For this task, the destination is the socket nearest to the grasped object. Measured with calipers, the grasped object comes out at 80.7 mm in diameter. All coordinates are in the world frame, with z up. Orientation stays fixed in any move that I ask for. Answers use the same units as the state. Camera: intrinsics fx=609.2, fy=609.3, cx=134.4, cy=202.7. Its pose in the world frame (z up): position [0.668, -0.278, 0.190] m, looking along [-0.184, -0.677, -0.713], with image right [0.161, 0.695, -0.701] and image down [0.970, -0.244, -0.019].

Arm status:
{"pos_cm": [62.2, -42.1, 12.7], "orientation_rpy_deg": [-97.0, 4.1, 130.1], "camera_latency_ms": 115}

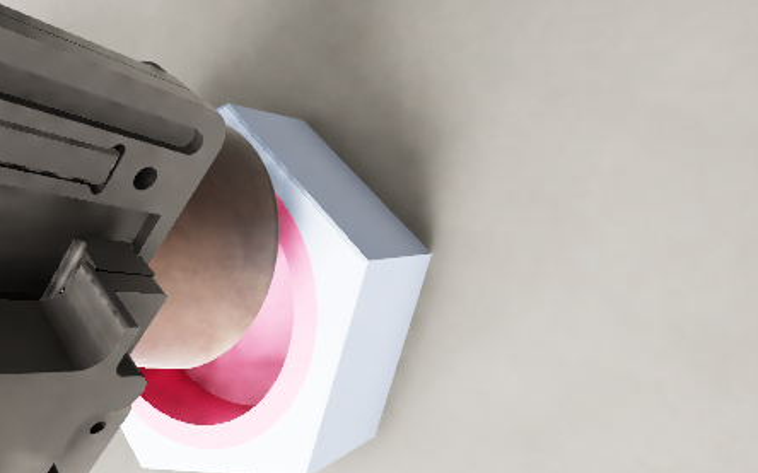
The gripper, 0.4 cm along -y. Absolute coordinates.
[62.2, -42.5, 12.7]
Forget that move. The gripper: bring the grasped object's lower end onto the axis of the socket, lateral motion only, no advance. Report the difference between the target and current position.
[1.8, -1.1, 0.0]
